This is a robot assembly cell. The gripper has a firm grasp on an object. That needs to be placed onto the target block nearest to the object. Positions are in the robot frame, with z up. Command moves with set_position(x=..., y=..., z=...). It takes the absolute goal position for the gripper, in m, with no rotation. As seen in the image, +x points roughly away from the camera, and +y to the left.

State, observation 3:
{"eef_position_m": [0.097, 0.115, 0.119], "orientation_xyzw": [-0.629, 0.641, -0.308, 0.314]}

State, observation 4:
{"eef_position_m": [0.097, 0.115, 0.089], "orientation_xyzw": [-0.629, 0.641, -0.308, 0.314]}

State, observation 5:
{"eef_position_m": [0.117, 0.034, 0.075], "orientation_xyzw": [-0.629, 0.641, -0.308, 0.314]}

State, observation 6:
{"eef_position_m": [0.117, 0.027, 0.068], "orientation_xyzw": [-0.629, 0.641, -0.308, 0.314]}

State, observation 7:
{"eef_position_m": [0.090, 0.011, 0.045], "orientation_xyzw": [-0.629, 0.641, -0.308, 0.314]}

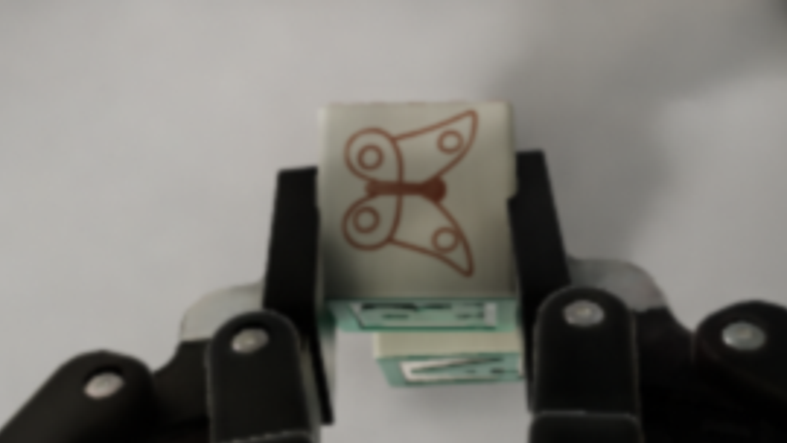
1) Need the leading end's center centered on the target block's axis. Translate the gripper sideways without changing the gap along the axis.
set_position(x=0.086, y=0.006, z=0.045)
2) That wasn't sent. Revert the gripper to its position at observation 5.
set_position(x=0.117, y=0.034, z=0.075)
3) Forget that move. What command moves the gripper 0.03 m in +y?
set_position(x=0.090, y=0.041, z=0.045)
